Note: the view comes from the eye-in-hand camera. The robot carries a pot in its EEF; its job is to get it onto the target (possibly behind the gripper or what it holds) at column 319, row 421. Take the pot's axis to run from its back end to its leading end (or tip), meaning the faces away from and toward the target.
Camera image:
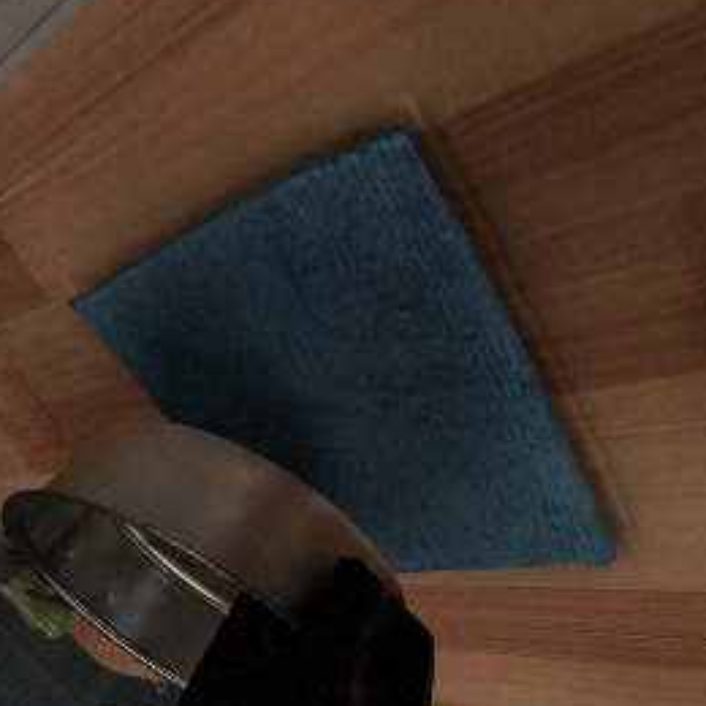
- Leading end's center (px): (242, 541)
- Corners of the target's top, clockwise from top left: (68, 301), (394, 97), (623, 566), (281, 583)
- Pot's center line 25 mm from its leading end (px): (189, 625)
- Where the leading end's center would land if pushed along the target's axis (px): (289, 469)

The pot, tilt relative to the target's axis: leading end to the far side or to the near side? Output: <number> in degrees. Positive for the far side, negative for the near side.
-8

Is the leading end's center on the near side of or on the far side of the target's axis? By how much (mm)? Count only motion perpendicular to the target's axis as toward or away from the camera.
Far side, 22.4 mm

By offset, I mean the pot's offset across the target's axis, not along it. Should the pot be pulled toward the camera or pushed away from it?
pulled
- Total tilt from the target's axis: 8°
